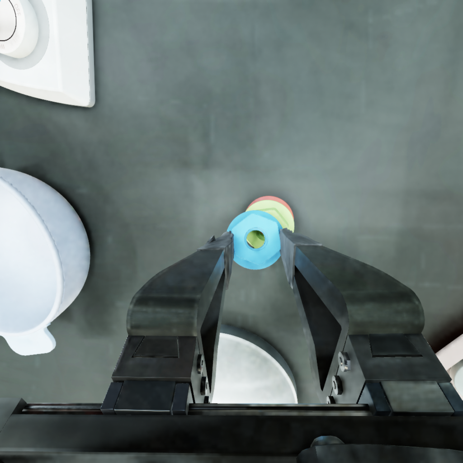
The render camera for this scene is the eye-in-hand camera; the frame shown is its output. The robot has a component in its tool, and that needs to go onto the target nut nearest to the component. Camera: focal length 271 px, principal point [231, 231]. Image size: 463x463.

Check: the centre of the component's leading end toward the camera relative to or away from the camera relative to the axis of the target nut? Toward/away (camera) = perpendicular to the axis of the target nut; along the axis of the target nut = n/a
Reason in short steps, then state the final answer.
Leading end at [255, 239], target nut at [265, 231]
Gap along the axis ≈ 9.4 mm
Pushed straight on, it lands at [256, 235]
Its miss has a component of 6.7 px away from the camera
Scale that way ≈ 1.57 px/mm
Offset = 6.7 / 1.57 = 4.3 mm
Final answer: away
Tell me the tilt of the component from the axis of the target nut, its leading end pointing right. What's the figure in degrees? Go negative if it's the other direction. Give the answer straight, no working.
-3
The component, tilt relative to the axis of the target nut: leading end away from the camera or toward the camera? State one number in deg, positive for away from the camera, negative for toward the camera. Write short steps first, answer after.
Leading end at [255, 239]
10 mm back along its center line: [255, 239]
If it were straight, that would be at [252, 245]
The difference has a component of 6.4 px toward the camera
At about 1.73 px/mm, that's 6.4 / 1.73 = 3.7 mm
Its tail end leans asin(3.7 / 10) = 22° that way, so its leading end points away from the camera
Final answer: 22
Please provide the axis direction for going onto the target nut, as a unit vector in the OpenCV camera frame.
[0.21, -0.27, 0.94]
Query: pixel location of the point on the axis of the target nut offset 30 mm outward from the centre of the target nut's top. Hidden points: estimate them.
[260, 247]
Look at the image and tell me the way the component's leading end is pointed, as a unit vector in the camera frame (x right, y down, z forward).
[0.04, 0.06, 1.00]
